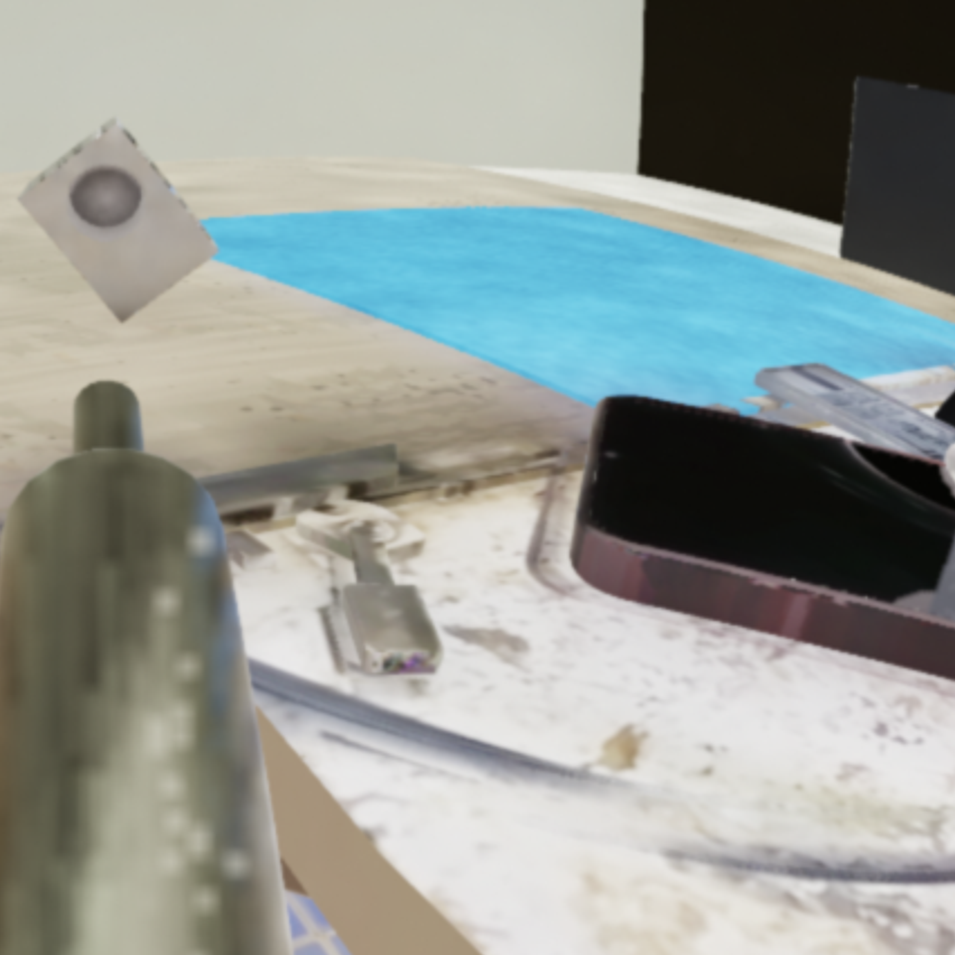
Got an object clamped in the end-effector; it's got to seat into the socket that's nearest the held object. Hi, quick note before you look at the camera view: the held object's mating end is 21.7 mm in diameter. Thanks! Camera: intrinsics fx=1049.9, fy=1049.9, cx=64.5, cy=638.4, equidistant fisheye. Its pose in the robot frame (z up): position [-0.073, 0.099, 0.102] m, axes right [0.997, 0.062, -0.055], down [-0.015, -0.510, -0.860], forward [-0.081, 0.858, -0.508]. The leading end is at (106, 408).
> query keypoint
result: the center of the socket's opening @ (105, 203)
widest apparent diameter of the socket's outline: 79 px
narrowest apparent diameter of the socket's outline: 75 px
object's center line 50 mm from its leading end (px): (120, 714)
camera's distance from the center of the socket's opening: 32.5 cm
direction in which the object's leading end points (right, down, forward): [0.01, -0.67, 0.74]

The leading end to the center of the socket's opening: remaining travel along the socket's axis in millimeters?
Hard to tell when looking along the axis: about 183 to 217 mm. A look from the side would help.
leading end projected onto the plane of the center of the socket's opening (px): (106, 203)

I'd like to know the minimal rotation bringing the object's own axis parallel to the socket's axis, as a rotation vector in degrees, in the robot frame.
[-12, 0, -1]

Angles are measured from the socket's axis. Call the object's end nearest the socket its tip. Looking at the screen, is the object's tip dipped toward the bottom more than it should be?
No

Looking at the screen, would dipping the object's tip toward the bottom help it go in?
Yes

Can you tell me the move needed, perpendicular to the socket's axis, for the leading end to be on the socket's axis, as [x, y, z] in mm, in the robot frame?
[-0.3, 0.0, 0.1]

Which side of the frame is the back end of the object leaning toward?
Right

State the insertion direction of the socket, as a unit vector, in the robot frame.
[-0.03, 1.00, 0.00]

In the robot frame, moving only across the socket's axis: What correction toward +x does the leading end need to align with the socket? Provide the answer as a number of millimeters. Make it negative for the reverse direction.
0
